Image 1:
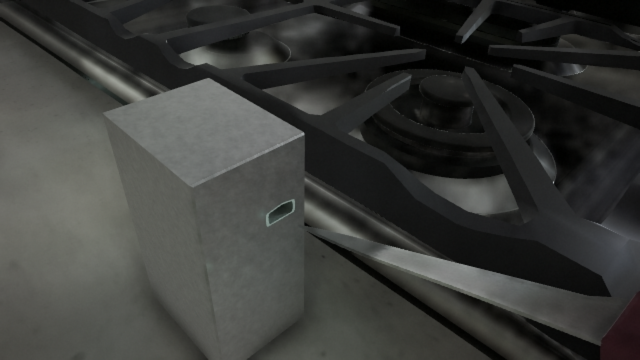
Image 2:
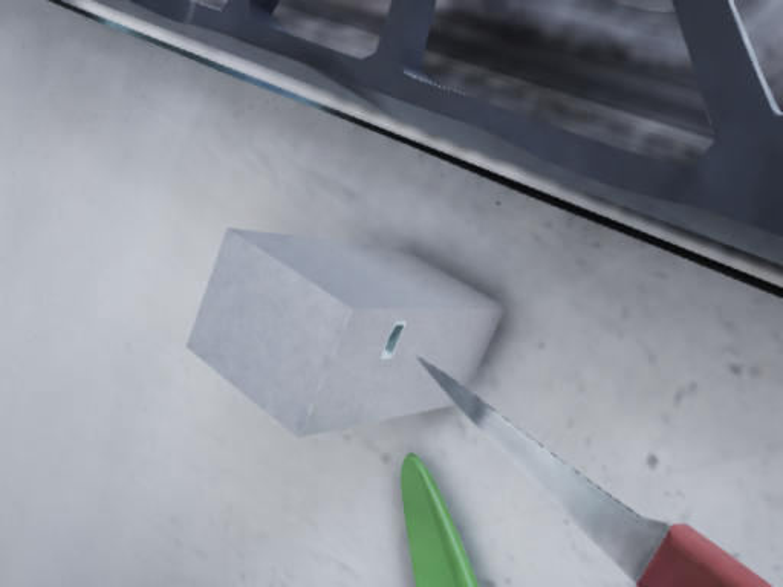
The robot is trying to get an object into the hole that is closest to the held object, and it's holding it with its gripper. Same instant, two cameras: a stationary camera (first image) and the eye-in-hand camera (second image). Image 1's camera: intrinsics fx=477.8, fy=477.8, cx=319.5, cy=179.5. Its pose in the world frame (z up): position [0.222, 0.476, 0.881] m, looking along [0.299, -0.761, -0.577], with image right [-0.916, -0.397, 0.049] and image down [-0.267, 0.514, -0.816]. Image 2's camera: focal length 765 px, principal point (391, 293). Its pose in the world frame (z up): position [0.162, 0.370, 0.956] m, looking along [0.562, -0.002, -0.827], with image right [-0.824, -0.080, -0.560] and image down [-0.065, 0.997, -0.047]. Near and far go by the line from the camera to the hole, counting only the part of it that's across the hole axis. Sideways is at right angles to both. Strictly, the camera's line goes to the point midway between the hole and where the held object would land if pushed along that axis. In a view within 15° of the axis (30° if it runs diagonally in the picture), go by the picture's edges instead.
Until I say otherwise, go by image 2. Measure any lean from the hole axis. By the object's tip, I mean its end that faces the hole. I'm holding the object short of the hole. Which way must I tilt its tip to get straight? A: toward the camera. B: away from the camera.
A

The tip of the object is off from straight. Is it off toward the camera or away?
away
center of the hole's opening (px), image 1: (280, 211)
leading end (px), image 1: (298, 225)
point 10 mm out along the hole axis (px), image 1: (304, 229)
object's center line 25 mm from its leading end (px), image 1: (365, 246)
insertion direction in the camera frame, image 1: [-0.69, -0.44, 0.57]
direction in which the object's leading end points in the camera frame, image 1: [-0.67, -0.12, 0.73]
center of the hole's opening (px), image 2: (392, 340)
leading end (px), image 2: (415, 355)
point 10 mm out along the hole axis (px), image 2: (422, 359)
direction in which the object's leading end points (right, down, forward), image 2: [-0.49, -0.39, 0.78]
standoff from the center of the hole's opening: 7.6 mm
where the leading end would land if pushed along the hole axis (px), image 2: (393, 340)
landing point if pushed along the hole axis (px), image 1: (280, 212)
